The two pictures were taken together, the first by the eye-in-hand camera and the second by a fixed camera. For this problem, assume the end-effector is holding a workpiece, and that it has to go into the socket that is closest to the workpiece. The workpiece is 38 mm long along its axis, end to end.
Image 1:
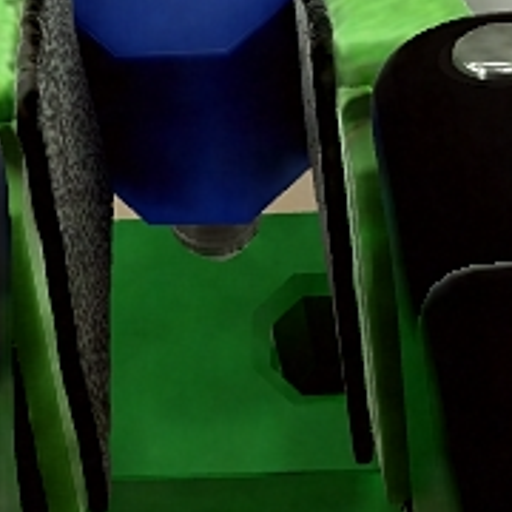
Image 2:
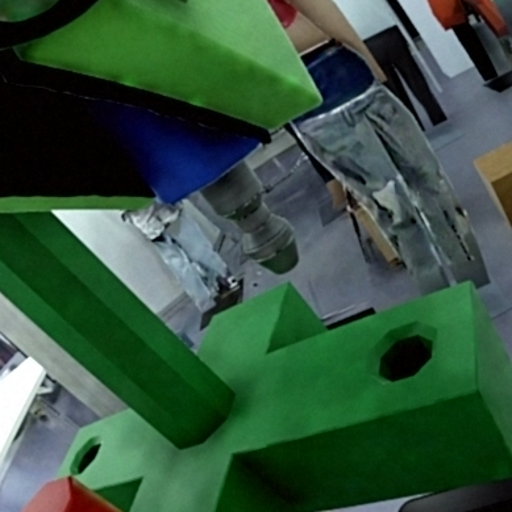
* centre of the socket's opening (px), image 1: [323, 337]
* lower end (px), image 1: [219, 240]
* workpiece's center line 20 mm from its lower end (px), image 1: [198, 102]
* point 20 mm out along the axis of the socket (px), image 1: [303, 233]
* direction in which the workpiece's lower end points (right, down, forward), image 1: [0.08, 0.47, 0.88]
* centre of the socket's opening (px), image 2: [401, 351]
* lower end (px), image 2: [288, 267]
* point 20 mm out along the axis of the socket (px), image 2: [330, 251]
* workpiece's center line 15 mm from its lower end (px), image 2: [224, 179]
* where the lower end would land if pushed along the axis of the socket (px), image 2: [365, 365]
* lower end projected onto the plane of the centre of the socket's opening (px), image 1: [248, 347]
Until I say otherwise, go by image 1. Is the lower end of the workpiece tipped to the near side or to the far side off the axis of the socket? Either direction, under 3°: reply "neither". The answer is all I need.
neither
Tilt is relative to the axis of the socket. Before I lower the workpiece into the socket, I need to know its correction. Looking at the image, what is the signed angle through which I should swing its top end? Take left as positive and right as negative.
3°
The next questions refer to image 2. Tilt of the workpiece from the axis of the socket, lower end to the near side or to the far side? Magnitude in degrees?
0°
